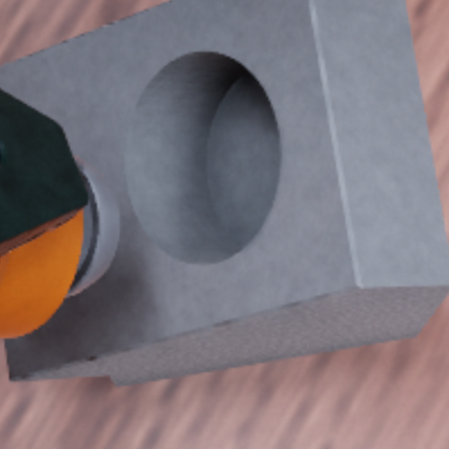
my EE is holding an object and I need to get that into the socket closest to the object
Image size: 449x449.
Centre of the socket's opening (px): (201, 158)
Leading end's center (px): (78, 225)
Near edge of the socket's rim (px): (281, 158)
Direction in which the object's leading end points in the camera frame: [0.59, 0.02, 0.81]
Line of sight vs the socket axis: 44 degrees
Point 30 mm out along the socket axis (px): (55, 153)
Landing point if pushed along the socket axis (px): (203, 225)
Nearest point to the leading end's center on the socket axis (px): (75, 153)
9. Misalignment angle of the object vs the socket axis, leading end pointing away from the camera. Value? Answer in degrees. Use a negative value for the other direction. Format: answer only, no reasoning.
-1
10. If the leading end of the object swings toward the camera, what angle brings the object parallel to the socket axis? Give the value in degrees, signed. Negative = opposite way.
-1
